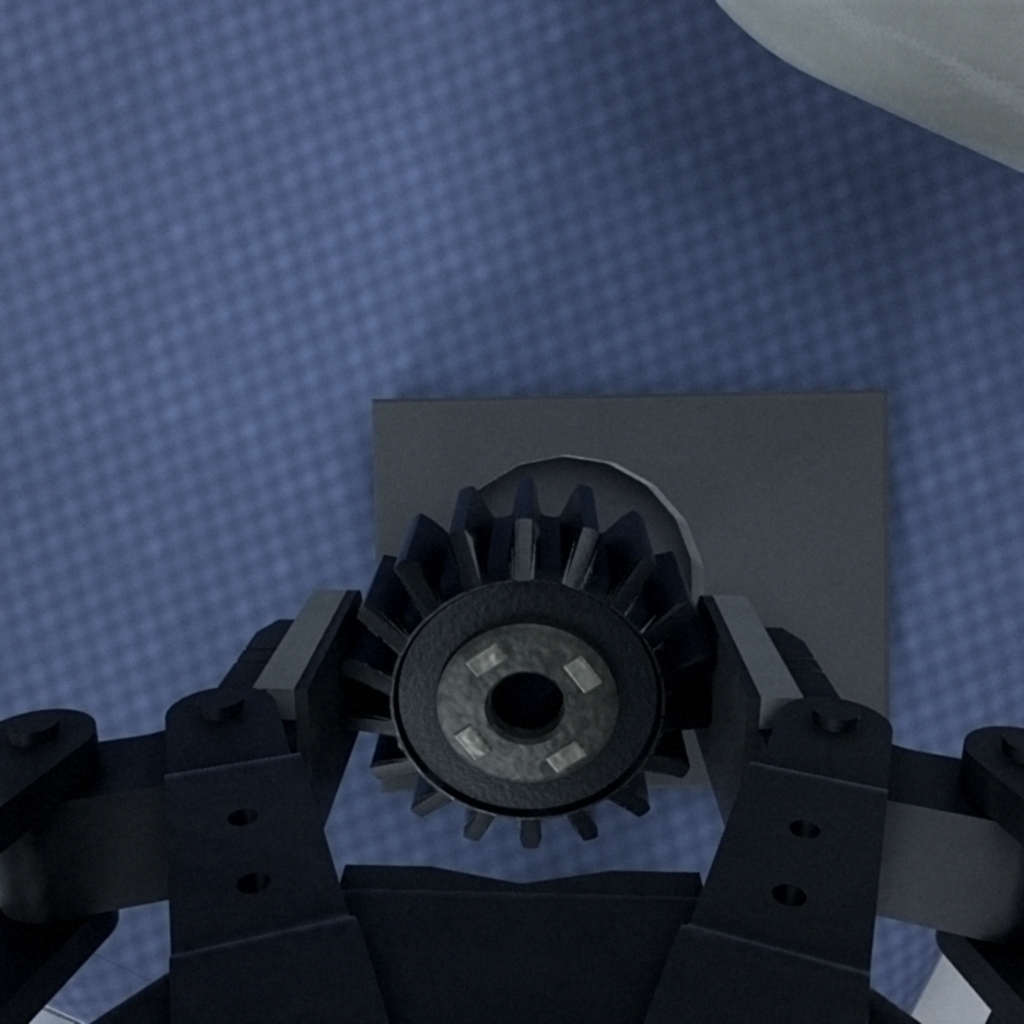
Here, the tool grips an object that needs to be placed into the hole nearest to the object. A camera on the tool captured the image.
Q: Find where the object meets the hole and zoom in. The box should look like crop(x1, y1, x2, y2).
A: crop(340, 280, 880, 820)
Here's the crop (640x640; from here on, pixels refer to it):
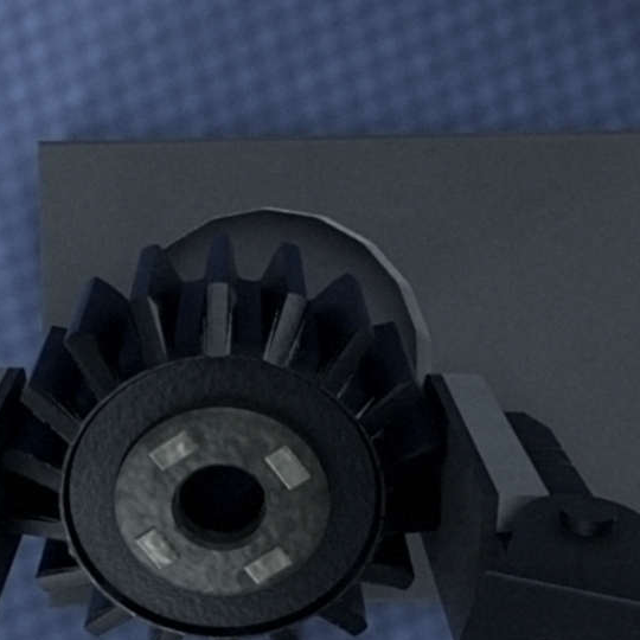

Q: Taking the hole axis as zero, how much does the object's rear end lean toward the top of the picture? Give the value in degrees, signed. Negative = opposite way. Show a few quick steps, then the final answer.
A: Leading end at (224, 418)
20 mm back along its center line: (221, 496)
If it were straight, that would be at (225, 445)
The difference has a component of 52.0 px toward the bottom of the picture
At about 8.54 px/mm, that's 52.0 / 8.54 = 6.1 mm
Its rear end leans asin(6.1 / 20) = 18° that way, so its leading end points toward the top of the picture
Answer: -18

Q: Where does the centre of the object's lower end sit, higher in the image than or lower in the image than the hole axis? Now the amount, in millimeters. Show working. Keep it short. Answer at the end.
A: Leading end at (224, 418), hole at (270, 370)
Gap along the axis ≈ 37.1 mm
Pushed straight in, it lands at (222, 382)
Its miss has a component of 11.9 px toward the bottom of the picture
Scale that way ≈ 6.07 px/mm
Offset = 11.9 / 6.07 = 2.0 mm
Answer: lower, 2.0 mm

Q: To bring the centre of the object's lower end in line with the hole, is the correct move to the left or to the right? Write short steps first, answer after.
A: Leading end at (224, 418), hole at (270, 370)
Gap along the axis ≈ 37.1 mm
Pushed straight in, it lands at (222, 382)
Its miss has a component of 48.6 px to the left
Scale that way ≈ 6.1 px/mm
Offset = 48.6 / 6.1 = 8.0 mm
Answer: right

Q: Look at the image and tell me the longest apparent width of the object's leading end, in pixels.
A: 389 px

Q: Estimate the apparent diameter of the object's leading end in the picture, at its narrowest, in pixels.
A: 352 px
